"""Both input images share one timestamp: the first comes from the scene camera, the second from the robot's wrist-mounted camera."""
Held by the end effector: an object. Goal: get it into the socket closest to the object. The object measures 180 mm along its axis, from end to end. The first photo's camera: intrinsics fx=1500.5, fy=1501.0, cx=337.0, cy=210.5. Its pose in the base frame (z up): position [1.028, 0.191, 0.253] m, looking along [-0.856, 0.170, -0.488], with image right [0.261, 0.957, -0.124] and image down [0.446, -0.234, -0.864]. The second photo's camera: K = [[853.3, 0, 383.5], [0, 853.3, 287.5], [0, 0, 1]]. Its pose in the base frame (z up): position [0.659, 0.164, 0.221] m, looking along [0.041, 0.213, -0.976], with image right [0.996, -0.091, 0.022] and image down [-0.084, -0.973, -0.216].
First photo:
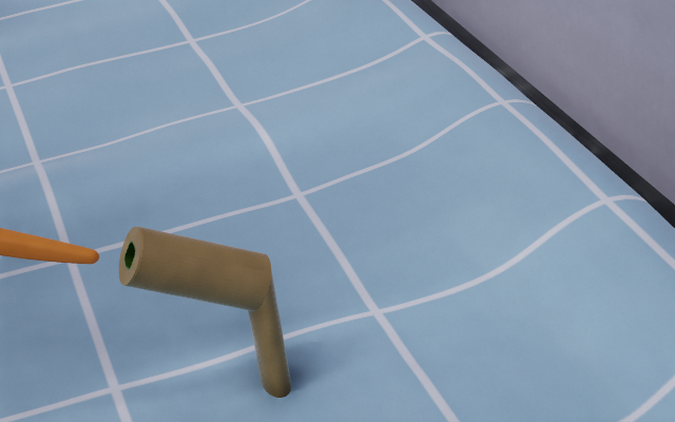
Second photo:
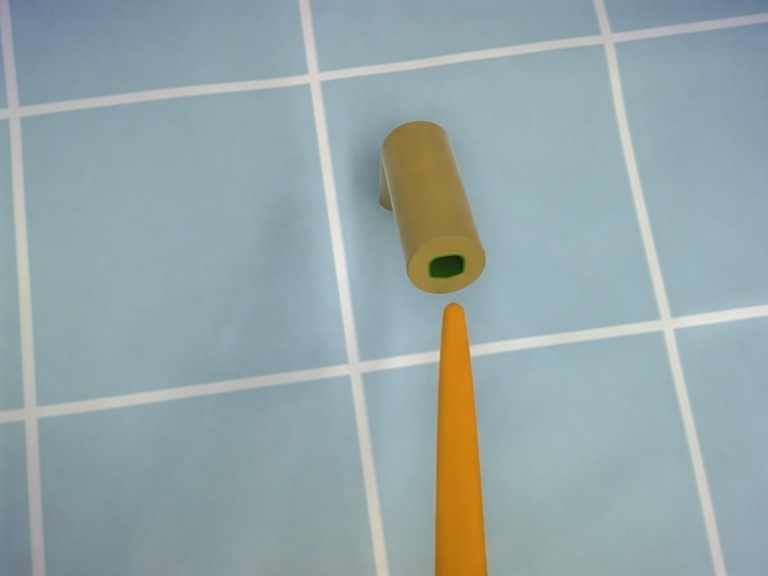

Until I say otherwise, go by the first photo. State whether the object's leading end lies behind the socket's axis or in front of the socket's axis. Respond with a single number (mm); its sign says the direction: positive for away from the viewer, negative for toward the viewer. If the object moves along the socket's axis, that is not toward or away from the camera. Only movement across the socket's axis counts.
1
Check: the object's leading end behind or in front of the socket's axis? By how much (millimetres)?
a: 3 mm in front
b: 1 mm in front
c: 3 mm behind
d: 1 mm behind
d
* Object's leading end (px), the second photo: (453, 304)
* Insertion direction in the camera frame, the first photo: [0.88, 0.21, 0.43]
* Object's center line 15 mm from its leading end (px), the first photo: (42, 248)
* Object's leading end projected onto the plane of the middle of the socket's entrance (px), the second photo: (446, 275)
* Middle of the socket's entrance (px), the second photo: (446, 267)
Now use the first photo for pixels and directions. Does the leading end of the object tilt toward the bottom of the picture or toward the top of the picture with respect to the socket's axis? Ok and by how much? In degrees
2° up
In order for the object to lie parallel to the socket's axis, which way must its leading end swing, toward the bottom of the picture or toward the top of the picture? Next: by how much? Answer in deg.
2° down
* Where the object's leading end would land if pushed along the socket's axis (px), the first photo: (126, 263)
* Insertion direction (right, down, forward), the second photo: [-0.14, -0.73, 0.67]
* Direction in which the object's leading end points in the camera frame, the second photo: [0.03, -0.81, 0.58]
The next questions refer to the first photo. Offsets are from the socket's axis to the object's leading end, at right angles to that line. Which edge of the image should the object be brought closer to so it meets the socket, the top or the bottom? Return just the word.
top
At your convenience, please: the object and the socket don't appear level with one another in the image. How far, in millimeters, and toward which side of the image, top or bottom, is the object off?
Toward the bottom, 2 mm
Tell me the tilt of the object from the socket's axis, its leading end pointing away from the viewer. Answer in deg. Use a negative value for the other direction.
-12
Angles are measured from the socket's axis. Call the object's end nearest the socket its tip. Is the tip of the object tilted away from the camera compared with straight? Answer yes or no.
no
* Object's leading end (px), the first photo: (99, 258)
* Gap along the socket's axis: 8 mm
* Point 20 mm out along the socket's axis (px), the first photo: (57, 240)
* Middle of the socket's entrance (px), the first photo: (129, 255)
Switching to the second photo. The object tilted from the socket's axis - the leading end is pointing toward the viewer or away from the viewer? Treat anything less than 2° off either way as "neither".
Toward
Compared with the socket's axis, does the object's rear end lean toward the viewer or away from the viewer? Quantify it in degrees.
4° away
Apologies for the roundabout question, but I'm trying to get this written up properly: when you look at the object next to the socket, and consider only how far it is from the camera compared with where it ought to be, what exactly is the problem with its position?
It's too far from the camera
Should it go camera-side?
Yes.
